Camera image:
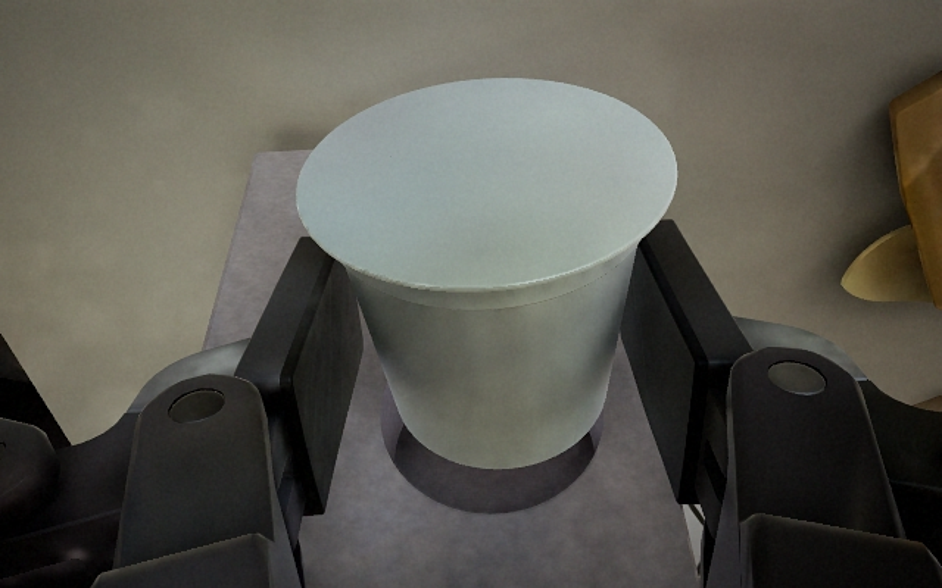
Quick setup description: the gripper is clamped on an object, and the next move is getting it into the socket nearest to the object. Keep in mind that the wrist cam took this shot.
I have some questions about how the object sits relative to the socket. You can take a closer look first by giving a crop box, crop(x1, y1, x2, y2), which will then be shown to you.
crop(160, 78, 670, 588)
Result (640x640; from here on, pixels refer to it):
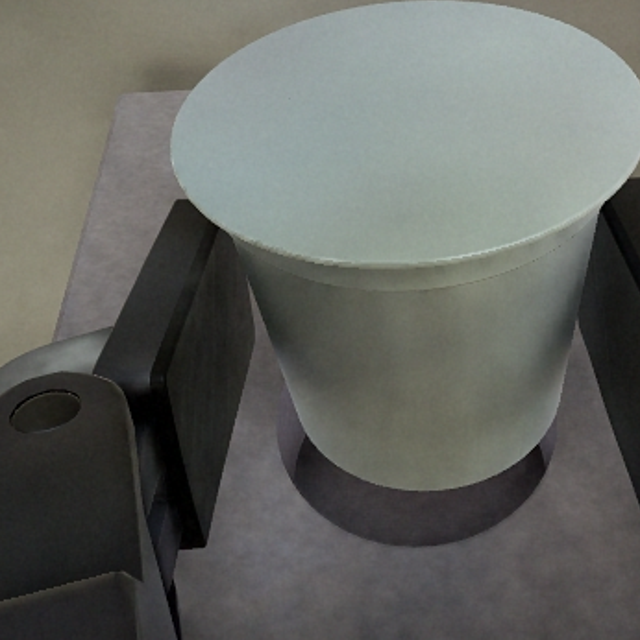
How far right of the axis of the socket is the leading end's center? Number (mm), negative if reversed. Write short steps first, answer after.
Leading end at [426, 378], socket at [415, 411]
Gap along the axis ≈ 8.7 mm
Pushed straight in, it lands at [427, 410]
Its miss has a component of 12.2 px right
Scale that way ≈ 6.74 px/mm
Offset = 12.2 / 6.74 = 1.8 mm
Answer: 1.8
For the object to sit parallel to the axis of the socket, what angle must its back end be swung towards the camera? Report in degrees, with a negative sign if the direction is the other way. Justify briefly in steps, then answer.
If it were straight, the object would be seen about 33° from end-on
It's seen about 41° from end-on
Its back end leans 41 - 33 = 8° farther from the camera, so its leading end points closer to the camera
Answer: 8
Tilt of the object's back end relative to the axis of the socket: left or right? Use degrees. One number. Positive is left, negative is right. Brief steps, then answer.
Leading end at [426, 378]
30 mm back along its center line: [414, 212]
If it were straight, that would be at [421, 236]
The difference has a component of 5.9 px left
At about 8.61 px/mm, that's 5.9 / 8.61 = 0.7 mm
Its back end leans asin(0.7 / 30) = 1° that way, so its leading end points right
Answer: 1
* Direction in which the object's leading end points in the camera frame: [0.08, 0.74, 0.67]
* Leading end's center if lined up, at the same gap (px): [413, 380]
